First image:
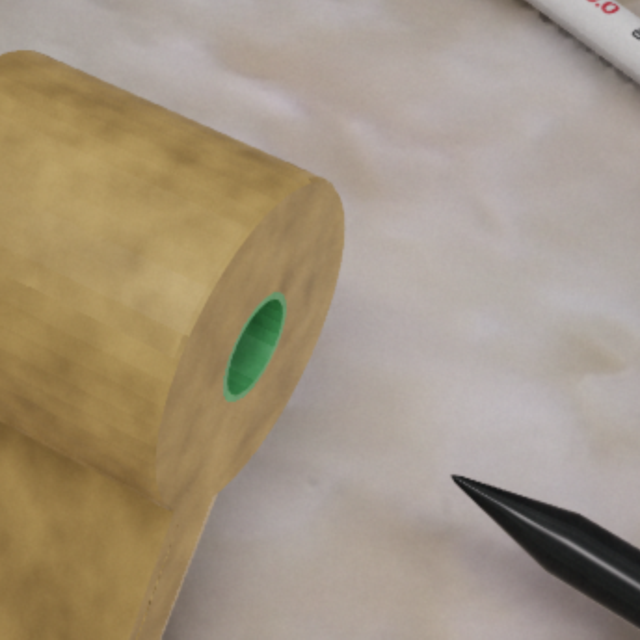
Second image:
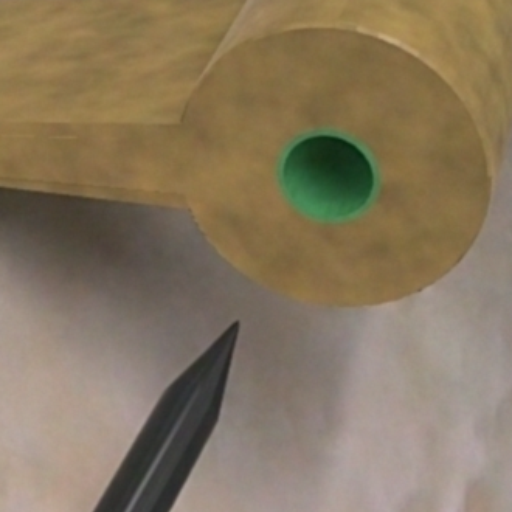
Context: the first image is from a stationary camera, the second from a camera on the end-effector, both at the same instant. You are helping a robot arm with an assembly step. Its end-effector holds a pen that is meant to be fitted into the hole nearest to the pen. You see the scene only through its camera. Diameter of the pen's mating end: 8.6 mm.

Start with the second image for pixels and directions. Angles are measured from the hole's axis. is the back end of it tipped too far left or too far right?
left
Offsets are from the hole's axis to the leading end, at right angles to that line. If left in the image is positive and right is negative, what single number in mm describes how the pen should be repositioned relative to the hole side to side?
-3 mm
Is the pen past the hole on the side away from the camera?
Yes
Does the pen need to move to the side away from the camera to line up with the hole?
No
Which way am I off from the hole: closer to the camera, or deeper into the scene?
Deeper into the scene.
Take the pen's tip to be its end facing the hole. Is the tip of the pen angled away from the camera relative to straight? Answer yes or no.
no
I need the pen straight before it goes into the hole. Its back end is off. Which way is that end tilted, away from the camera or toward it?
Away from the camera.
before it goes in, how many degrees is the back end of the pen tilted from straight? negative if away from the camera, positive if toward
-15°
